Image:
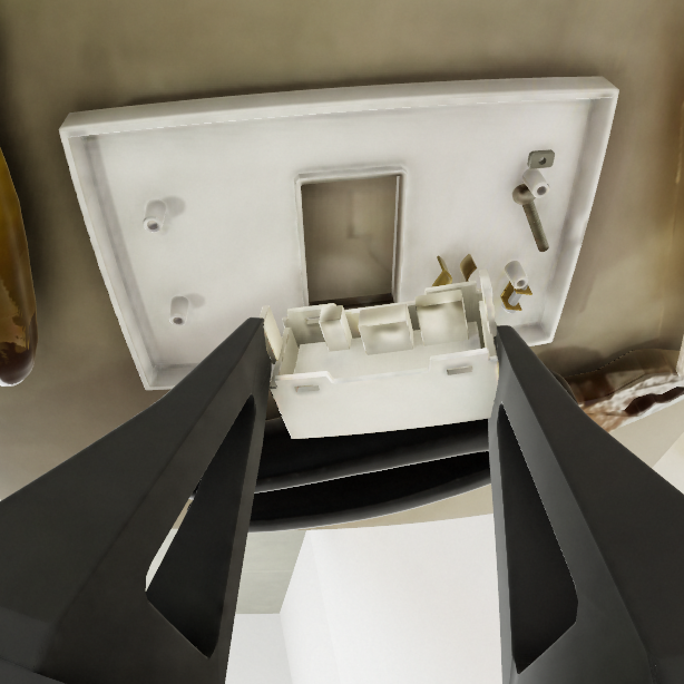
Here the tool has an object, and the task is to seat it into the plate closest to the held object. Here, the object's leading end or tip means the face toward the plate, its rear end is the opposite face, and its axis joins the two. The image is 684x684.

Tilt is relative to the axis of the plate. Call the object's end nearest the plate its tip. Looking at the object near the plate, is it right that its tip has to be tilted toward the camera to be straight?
Yes
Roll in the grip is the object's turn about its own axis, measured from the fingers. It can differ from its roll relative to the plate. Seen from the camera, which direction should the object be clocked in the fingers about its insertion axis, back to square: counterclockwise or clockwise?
clockwise
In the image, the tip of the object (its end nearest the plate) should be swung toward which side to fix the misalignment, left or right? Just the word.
left
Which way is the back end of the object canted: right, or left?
It's canted left.
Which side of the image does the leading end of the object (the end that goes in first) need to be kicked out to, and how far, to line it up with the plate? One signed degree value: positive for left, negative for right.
11°
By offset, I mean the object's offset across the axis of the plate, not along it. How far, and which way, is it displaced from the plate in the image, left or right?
4 mm right
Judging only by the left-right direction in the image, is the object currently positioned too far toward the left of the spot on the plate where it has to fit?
No
